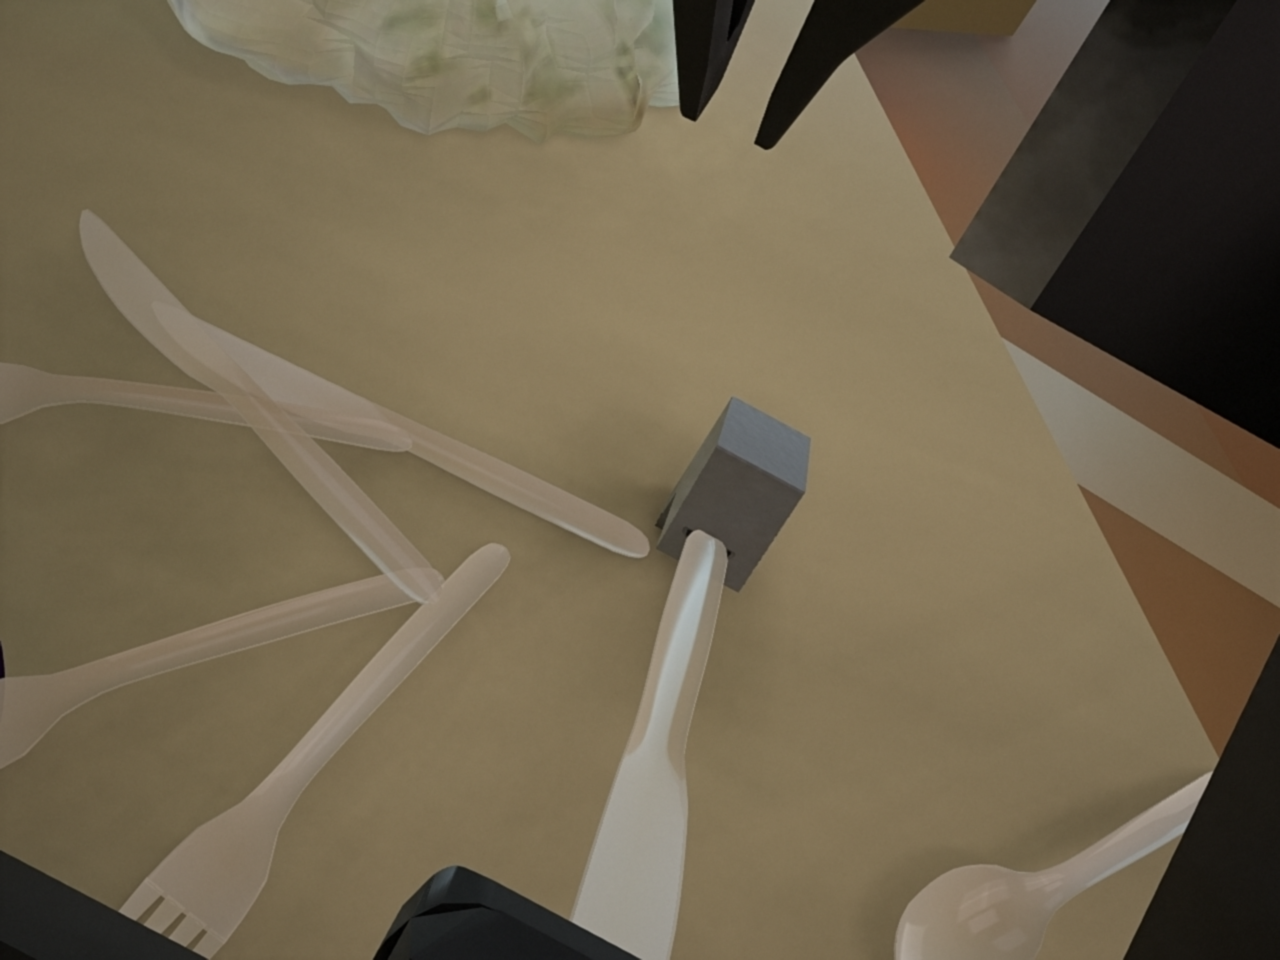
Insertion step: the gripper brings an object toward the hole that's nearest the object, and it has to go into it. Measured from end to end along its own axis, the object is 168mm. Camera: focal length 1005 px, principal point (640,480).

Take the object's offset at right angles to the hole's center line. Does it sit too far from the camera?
No.

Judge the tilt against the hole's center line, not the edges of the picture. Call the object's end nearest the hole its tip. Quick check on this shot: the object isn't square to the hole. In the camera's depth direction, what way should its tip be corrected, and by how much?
Toward the camera, 2°

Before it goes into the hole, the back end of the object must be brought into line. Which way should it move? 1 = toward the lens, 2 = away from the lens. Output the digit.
2

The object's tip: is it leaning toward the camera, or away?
away
